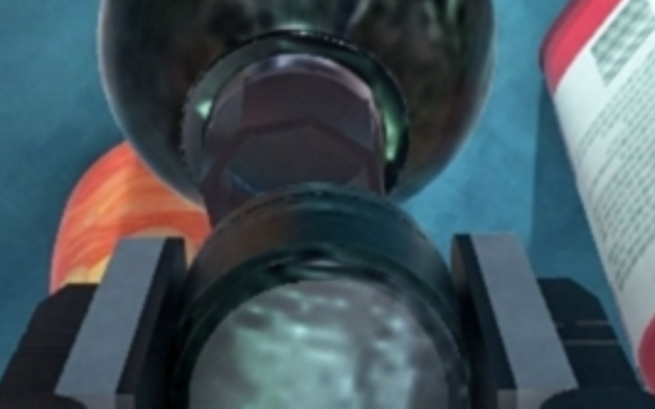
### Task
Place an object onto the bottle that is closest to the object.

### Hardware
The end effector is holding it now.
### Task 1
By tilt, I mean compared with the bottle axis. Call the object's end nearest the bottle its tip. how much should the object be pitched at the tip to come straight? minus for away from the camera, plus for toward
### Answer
+9.2°
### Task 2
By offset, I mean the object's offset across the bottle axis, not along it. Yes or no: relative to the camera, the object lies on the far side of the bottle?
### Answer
No
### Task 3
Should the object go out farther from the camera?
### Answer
Yes
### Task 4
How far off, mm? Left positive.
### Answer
-2.9 mm
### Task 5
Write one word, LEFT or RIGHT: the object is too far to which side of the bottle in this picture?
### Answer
RIGHT
